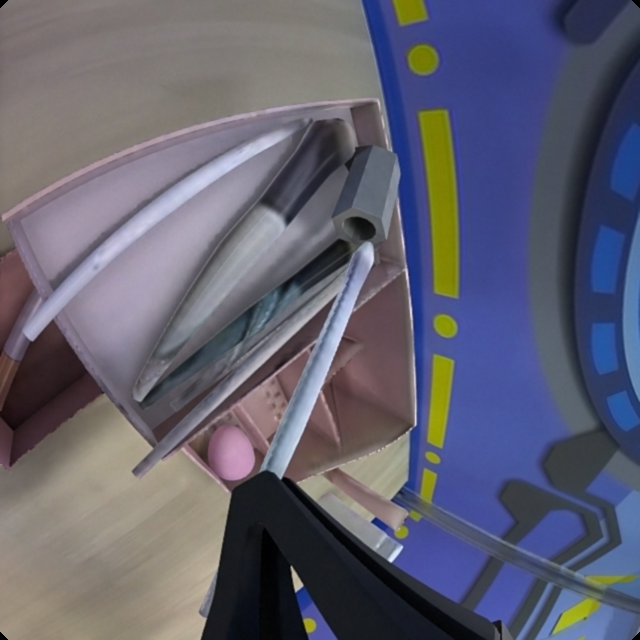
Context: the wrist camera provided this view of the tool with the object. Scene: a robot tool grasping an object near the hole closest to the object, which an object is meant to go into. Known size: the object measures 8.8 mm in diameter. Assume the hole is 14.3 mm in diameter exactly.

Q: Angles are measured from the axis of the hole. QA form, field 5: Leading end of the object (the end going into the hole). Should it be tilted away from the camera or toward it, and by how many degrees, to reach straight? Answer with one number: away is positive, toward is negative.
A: -4°

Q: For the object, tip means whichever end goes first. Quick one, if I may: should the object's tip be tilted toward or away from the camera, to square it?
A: Toward

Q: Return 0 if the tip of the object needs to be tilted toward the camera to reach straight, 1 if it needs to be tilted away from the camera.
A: 0

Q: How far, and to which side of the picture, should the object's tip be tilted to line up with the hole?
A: 6° to the left

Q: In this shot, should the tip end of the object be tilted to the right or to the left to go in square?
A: It should be tilted to the left.

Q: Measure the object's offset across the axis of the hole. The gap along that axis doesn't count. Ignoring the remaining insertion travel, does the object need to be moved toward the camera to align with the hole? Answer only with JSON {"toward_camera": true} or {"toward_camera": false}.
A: {"toward_camera": true}

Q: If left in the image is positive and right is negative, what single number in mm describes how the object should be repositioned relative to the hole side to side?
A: +5.6 mm

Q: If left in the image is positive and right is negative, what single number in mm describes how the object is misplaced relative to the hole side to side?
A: -5.6 mm

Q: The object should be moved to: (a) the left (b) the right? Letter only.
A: a
